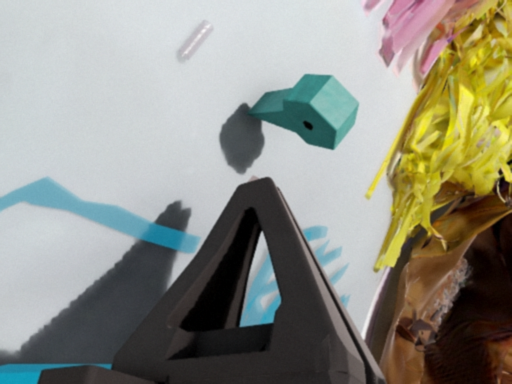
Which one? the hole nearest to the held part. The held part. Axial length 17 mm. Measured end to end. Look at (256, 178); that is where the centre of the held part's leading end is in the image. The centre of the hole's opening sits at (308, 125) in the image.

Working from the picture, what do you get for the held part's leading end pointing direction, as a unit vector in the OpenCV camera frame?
[0.48, -0.82, 0.32]

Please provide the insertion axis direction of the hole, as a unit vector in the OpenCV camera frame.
[0.62, -0.74, 0.26]

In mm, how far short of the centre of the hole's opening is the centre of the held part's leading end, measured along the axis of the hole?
33 mm

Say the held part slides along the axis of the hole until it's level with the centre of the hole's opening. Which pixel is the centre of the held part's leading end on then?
(304, 121)

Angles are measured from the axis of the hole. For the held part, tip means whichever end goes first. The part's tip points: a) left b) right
a

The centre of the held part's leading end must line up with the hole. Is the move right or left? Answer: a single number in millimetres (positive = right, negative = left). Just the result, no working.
2

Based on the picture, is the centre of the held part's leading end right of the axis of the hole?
no

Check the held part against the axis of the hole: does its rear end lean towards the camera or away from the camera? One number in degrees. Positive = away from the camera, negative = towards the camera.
-4
